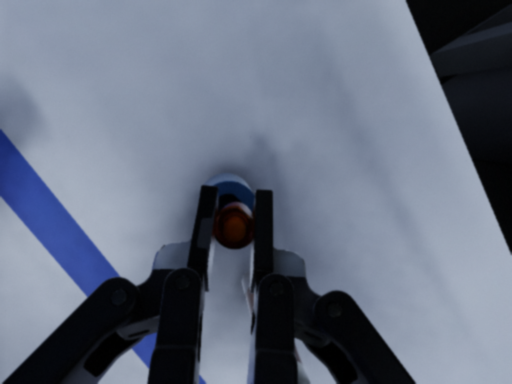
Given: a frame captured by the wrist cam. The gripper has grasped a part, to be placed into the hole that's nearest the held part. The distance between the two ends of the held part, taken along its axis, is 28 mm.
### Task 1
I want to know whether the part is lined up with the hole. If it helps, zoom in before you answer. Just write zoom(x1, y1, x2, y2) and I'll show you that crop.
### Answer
zoom(170, 160, 270, 260)
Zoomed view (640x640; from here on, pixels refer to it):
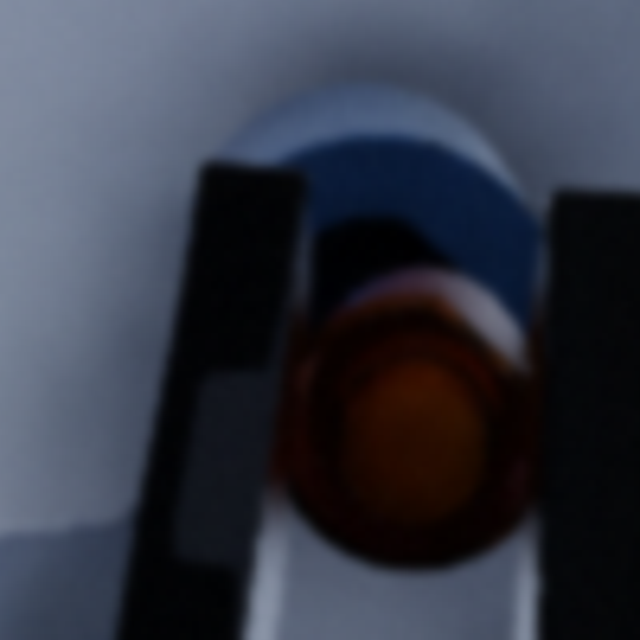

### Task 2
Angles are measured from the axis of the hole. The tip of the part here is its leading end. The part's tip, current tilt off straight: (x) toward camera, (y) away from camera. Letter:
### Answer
y

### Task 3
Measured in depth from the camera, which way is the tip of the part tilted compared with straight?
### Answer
Away from the camera

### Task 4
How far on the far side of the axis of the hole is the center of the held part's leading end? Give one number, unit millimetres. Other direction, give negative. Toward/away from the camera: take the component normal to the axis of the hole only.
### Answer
-2.1

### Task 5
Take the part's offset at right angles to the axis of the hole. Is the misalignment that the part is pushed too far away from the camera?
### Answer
No

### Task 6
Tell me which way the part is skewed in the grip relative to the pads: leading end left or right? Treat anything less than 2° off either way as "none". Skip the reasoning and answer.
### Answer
none

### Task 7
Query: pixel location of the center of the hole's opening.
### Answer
(375, 324)

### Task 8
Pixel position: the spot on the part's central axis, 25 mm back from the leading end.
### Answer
(414, 441)

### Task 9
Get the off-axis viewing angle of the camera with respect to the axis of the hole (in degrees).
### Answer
15.8°

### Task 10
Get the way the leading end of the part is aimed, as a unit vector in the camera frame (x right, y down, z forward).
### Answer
[-0.04, -0.13, 0.99]

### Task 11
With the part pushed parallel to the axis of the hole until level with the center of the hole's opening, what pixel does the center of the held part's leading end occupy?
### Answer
(399, 292)
